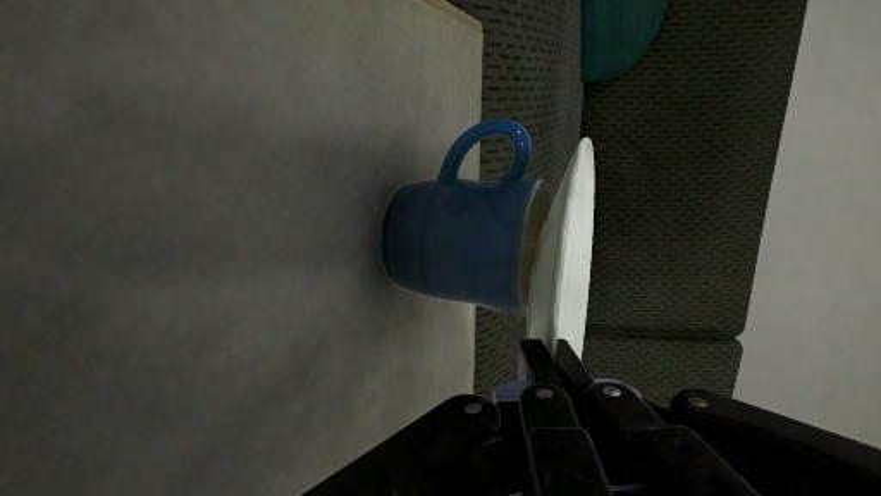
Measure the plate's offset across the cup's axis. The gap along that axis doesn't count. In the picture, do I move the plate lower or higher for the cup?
Move it higher in the picture.
